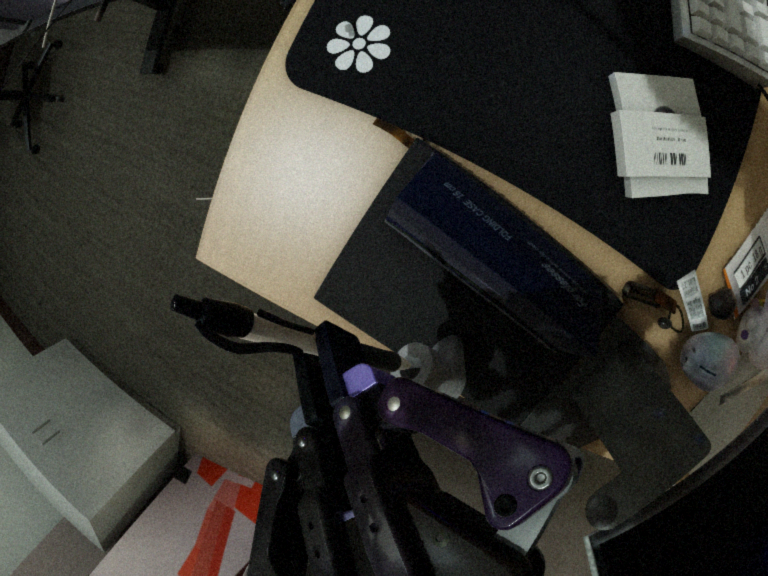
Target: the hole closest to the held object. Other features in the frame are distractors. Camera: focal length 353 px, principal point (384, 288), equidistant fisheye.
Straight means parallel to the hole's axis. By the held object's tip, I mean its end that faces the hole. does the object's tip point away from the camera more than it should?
yes
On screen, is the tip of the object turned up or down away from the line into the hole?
up
